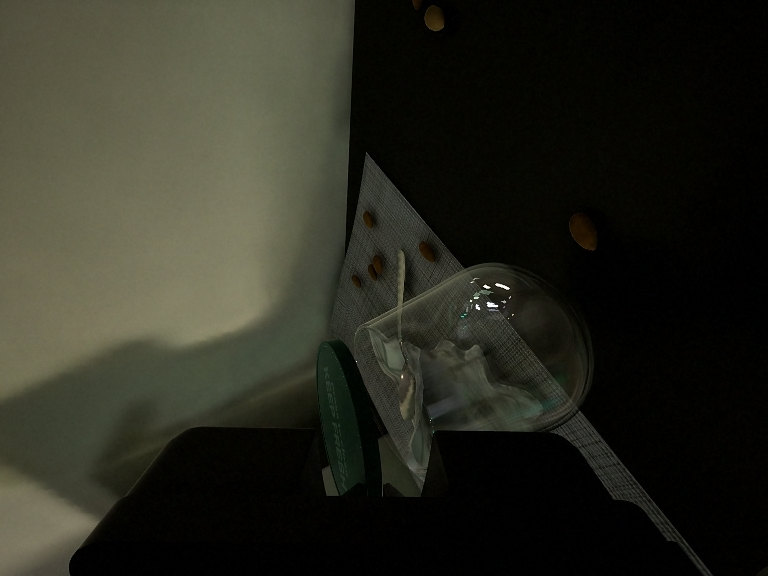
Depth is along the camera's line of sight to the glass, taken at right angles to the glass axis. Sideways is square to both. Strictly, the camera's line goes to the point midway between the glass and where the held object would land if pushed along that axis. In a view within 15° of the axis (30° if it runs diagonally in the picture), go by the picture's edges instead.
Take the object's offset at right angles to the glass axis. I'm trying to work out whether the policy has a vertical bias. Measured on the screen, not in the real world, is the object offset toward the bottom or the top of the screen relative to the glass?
Bottom
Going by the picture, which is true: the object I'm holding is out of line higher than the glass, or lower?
lower
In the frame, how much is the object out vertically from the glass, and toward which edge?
2.5 mm, toward the bottom edge
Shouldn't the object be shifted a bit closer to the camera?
Yes
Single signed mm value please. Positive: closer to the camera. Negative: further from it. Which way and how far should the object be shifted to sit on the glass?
31.4
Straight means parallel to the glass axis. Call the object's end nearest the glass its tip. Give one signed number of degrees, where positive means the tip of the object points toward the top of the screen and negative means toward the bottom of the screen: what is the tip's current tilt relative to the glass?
-11
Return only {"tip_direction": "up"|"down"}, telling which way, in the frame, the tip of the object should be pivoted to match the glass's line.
{"tip_direction": "up"}
